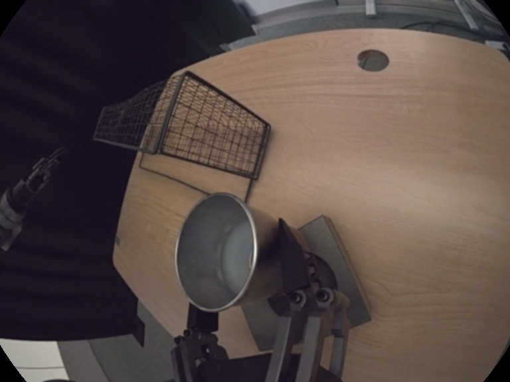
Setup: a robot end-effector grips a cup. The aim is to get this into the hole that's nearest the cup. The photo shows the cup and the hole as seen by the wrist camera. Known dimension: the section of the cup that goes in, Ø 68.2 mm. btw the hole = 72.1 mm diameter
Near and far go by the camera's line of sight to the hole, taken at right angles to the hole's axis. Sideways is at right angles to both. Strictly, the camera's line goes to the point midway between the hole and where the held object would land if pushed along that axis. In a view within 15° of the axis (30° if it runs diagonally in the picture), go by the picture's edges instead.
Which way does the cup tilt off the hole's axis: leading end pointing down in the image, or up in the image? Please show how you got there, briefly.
Leading end at (276, 259)
50 mm back along its center line: (241, 255)
If it were straight, that would be at (246, 264)
The difference has a component of 10.1 px up in the image
At about 1.34 px/mm, that's 10.1 / 1.34 = 7.5 mm
Its tail end leans asin(7.5 / 50) = 9° that way, so its leading end points down in the image
So: Down

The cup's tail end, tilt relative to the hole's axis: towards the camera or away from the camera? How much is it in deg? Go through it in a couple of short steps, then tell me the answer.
Leading end at (276, 259)
50 mm back along its center line: (241, 255)
If it were straight, that would be at (246, 264)
The difference has a component of 2.8 px away from the camera
At about 1.14 px/mm, that's 2.8 / 1.14 = 2.5 mm
Its tail end leans asin(2.5 / 50) = 3° that way, so its leading end points towards the camera
So: Away, 3°

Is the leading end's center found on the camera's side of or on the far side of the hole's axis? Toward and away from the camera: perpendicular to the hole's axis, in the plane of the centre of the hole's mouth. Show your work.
Leading end at (276, 259), hole at (298, 288)
Gap along the axis ≈ 6.8 mm
Pushed straight in, it lands at (279, 259)
Its miss has a component of 7.7 px away from the camera
Scale that way ≈ 0.98 px/mm
Offset = 7.7 / 0.98 = 7.9 mm
So: Far side
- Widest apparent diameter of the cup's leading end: 71 px
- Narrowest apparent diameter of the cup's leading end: 62 px
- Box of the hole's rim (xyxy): [264, 251, 337, 324]
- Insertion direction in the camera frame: [0.52, 0.22, 0.83]
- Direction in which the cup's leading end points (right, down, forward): [0.60, 0.32, 0.73]
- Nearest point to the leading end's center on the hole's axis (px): (296, 290)
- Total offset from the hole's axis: 34.4 mm
